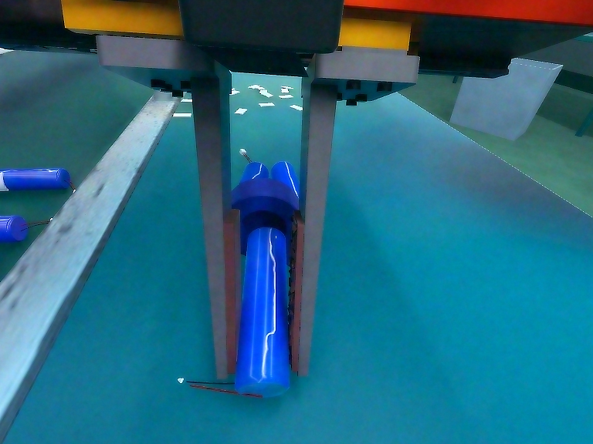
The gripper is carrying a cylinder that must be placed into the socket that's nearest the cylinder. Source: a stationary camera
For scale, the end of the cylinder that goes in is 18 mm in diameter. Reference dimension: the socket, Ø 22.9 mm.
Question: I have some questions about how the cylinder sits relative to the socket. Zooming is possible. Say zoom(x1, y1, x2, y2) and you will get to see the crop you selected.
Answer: zoom(160, 140, 380, 360)
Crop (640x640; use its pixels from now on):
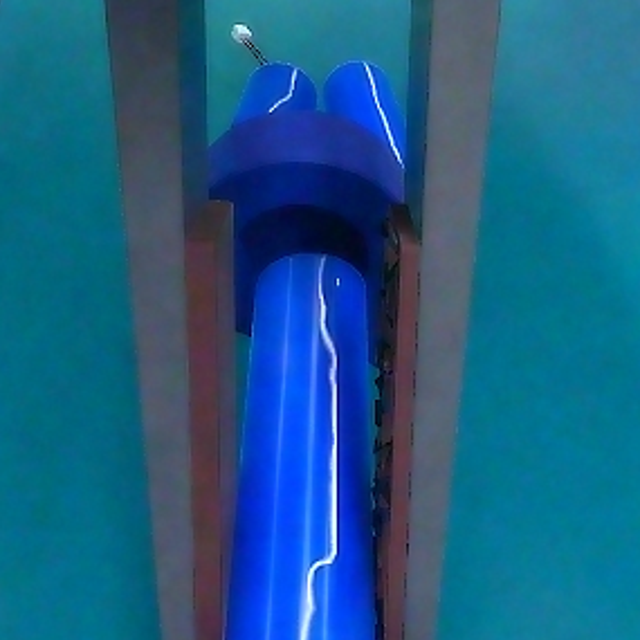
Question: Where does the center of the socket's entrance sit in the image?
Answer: [300, 261]
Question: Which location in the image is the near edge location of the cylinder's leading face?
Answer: [312, 248]
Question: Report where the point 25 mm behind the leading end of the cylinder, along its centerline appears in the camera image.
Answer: [307, 414]
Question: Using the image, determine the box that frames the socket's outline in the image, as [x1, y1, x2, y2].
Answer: [230, 204, 368, 312]
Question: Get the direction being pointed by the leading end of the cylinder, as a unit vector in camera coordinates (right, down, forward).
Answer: [-0.04, -0.71, 0.70]
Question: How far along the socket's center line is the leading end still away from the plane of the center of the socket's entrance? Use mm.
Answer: 3 mm
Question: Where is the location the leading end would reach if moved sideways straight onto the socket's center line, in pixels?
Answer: [299, 270]
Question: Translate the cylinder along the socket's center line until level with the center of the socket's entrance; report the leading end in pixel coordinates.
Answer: [311, 276]
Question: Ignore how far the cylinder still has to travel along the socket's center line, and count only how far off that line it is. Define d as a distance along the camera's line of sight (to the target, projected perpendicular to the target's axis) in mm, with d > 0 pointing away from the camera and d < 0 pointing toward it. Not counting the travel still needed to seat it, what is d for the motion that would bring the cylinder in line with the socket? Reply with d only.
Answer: -3
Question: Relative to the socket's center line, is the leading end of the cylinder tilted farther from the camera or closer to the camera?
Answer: closer
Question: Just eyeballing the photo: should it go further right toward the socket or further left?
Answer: It should go further left.
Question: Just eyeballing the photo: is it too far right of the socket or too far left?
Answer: It's too far right.
